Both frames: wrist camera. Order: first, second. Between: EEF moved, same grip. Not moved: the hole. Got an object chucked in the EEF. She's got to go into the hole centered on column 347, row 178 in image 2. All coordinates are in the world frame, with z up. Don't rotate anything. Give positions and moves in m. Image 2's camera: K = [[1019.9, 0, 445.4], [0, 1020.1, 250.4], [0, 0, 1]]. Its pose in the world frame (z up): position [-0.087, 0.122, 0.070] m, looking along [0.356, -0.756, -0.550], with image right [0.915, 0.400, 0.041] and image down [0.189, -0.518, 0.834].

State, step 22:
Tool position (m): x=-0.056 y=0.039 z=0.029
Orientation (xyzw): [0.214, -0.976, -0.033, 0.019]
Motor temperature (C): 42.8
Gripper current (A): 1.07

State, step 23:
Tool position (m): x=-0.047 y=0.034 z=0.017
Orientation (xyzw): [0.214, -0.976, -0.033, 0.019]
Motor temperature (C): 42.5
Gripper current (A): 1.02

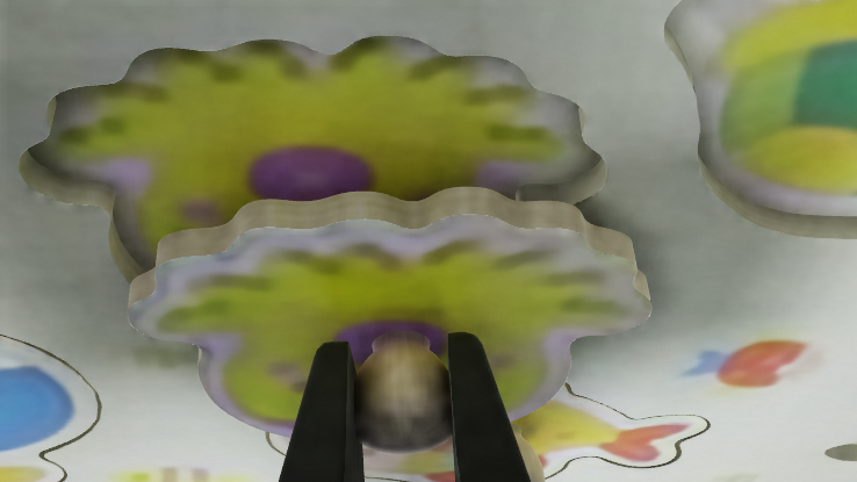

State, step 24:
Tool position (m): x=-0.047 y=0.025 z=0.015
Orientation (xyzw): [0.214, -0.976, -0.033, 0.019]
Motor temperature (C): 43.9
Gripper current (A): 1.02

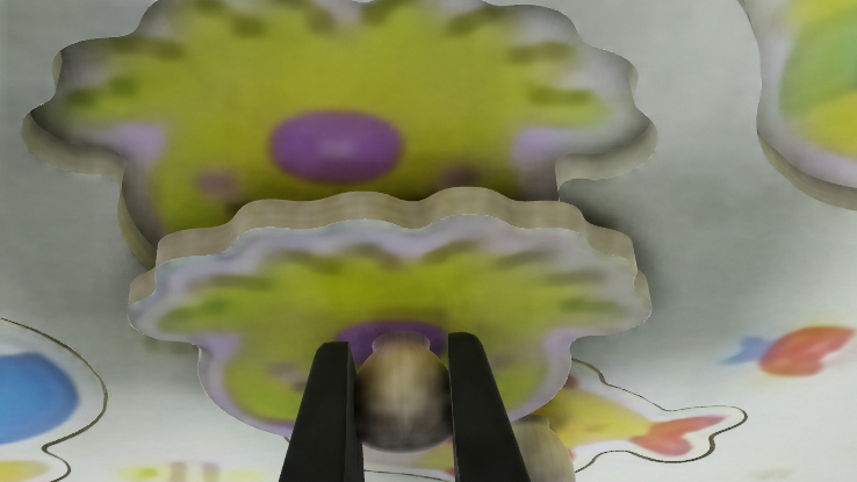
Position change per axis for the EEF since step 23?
x=0.000 y=-0.009 z=-0.002
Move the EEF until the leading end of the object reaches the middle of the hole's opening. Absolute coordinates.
x=-0.060 y=0.046 z=0.012
